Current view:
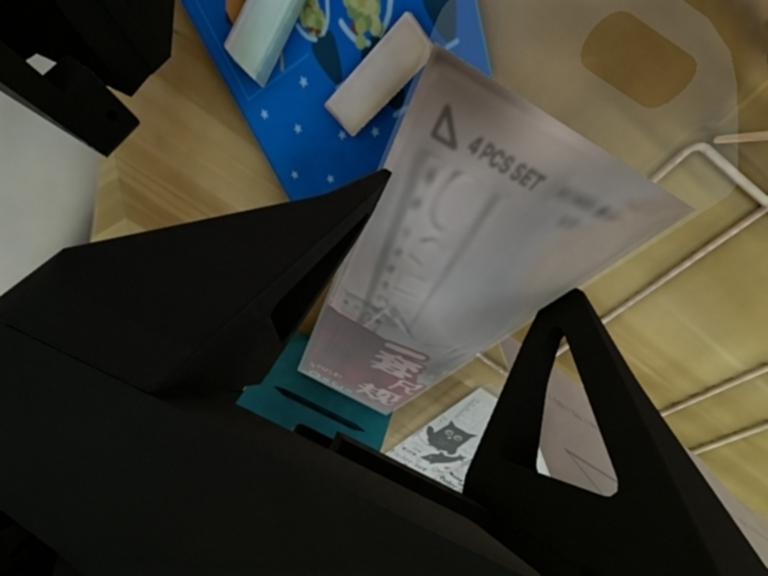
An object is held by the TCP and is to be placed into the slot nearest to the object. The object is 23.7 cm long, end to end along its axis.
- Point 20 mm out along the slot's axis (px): (323, 405)
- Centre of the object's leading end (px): (342, 393)
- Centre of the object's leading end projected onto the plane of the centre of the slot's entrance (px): (339, 395)
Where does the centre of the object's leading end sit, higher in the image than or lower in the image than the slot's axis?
Higher
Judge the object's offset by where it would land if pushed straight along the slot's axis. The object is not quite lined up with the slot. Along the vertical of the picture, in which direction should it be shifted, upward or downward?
Downward
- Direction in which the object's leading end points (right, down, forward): [-0.38, 0.60, 0.71]
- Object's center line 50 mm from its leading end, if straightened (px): (358, 377)
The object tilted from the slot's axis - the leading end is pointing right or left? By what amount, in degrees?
Left, 2 degrees
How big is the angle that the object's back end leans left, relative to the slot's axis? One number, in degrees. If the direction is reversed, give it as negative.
-2
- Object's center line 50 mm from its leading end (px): (361, 371)
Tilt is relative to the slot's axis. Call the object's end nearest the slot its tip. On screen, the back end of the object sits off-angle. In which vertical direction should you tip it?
Down
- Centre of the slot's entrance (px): (319, 409)
